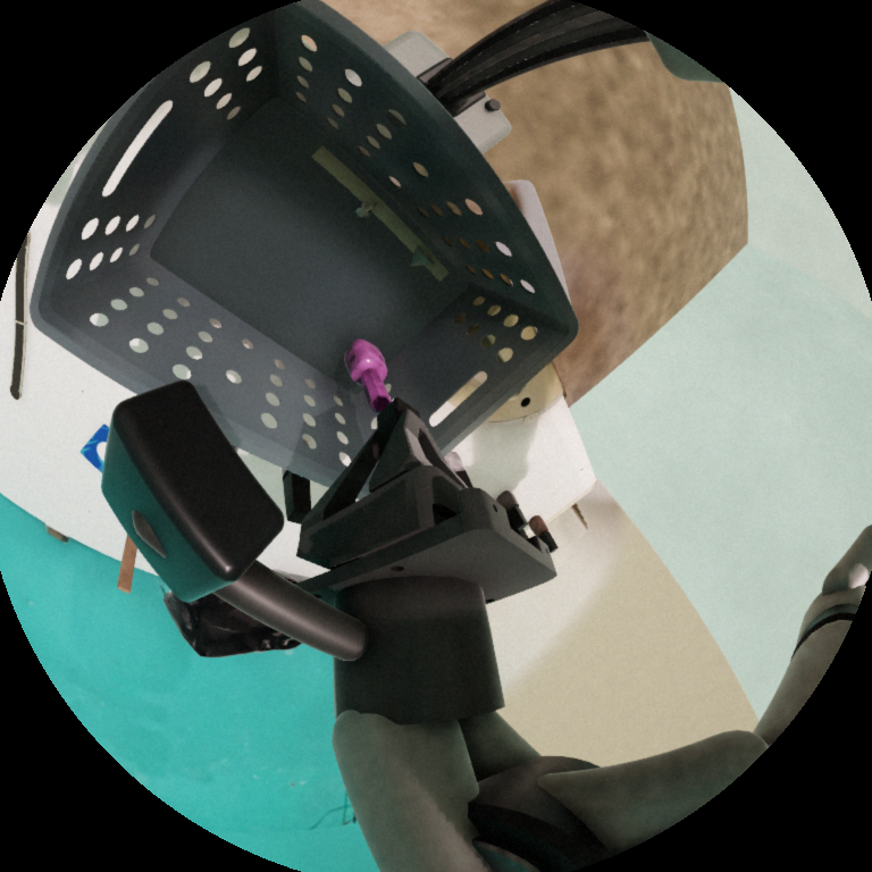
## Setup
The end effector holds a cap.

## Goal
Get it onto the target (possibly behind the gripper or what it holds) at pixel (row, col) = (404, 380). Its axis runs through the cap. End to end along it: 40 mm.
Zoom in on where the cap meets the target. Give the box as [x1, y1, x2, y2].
[340, 340, 460, 460]
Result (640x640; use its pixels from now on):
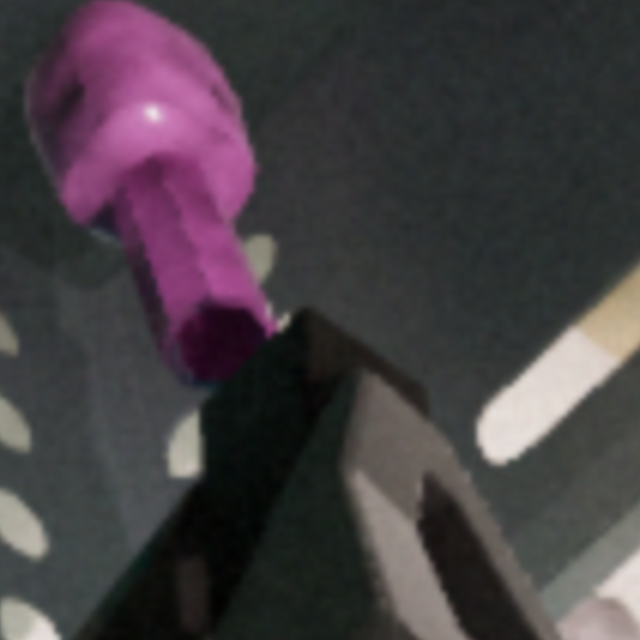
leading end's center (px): [313, 402]
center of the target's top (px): [219, 343]
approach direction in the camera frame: [-0.35, -0.63, 0.69]
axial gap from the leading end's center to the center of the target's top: 20.2 mm
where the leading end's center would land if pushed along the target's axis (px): [271, 307]

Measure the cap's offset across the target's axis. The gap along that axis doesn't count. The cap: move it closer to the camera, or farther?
Farther

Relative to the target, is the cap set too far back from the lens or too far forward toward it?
Too far forward toward the lens, 2.1 mm.

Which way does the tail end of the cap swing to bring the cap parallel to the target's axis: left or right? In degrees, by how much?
right, 13°

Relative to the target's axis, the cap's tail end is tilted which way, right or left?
left

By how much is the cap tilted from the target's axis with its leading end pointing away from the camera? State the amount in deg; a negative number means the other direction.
4
